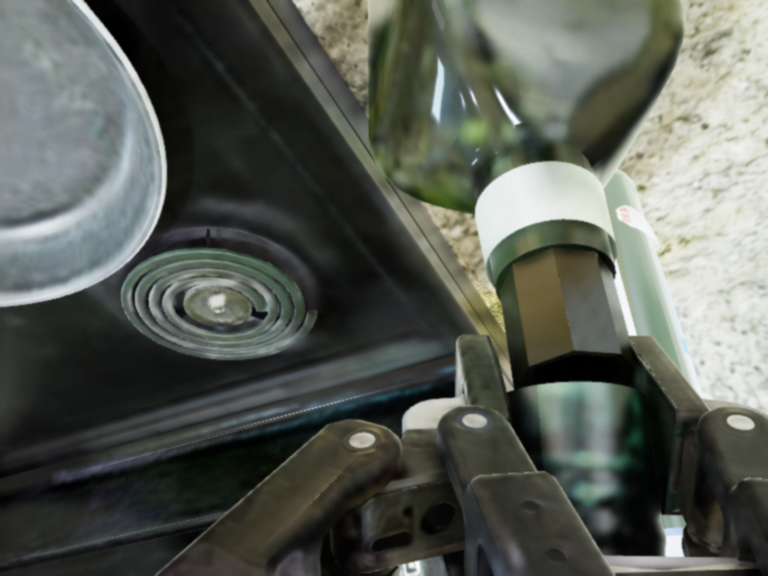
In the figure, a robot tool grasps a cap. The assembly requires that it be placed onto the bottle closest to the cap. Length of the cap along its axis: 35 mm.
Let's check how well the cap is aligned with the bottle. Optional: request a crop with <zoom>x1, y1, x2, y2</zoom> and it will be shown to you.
<zoom>420, 250, 720, 550</zoom>
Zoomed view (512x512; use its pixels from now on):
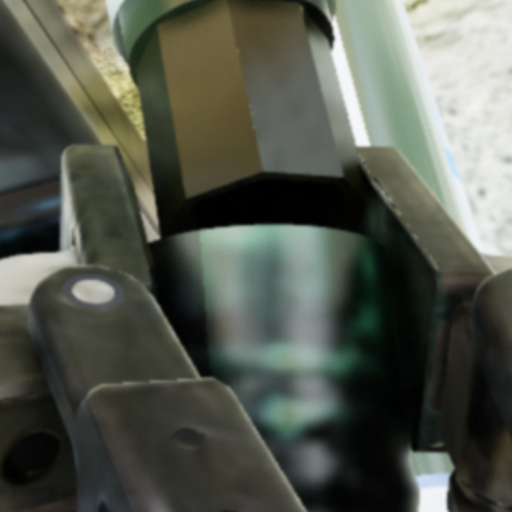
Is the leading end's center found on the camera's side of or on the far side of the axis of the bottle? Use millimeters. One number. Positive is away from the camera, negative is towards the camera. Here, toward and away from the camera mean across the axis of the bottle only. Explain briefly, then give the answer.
Leading end at (250, 262), bottle at (265, 226)
Gap along the axis ≈ 5.7 mm
Pushed straight on, it lands at (242, 221)
Its miss has a component of 8.8 px towards the camera
Scale that way ≈ 4.03 px/mm
Offset = 8.8 / 4.03 = 2.2 mm
=> -2.2
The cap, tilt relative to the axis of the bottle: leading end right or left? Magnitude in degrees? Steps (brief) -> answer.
Leading end at (250, 262)
20 mm back along its center line: (266, 436)
If it were straight, that would be at (282, 425)
The difference has a component of 19.1 px left
At about 9.26 px/mm, that's 19.1 / 9.26 = 2.1 mm
Its back end leans asin(2.1 / 20) = 6° that way, so its leading end points right
=> right, 6°
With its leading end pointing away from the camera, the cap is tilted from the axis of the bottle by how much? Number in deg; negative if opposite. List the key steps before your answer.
If it were straight, the cap would be seen about 63° from end-on
It's seen about 75° from end-on
Its back end leans 75 - 63 = 12° away from the camera, so its leading end points towards the camera
=> -12
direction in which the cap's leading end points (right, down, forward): [0.02, -0.91, 0.41]
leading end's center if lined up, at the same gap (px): (274, 267)
